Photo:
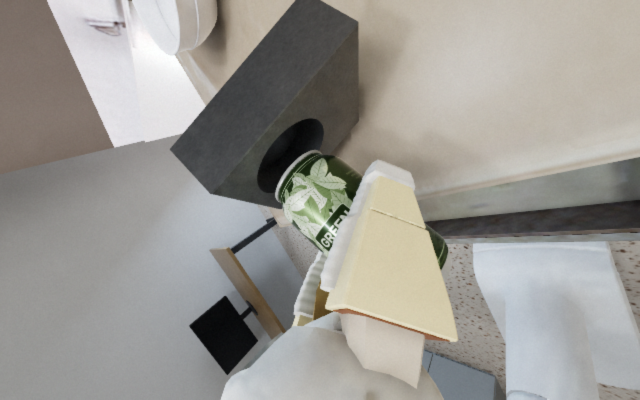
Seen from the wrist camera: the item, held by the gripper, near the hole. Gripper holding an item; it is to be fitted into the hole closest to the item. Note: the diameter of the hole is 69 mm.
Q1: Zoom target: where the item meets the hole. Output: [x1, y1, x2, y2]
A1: [200, 90, 360, 250]
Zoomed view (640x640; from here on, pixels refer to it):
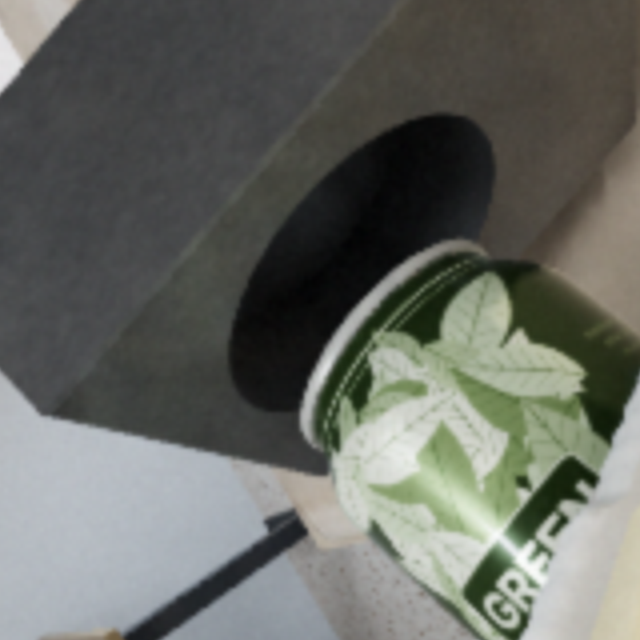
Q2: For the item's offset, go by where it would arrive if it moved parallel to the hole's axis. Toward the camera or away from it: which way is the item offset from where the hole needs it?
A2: Away
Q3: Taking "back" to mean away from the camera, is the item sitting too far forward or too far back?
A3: too far back
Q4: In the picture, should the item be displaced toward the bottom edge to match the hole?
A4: No
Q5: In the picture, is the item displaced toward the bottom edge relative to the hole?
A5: Yes
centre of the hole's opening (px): (374, 277)
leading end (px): (396, 346)
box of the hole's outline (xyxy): [229, 113, 494, 412]
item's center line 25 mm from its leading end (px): (483, 420)
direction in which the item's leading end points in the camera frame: [-0.74, -0.64, 0.23]
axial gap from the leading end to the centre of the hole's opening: 7.0 mm
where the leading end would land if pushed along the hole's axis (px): (373, 326)
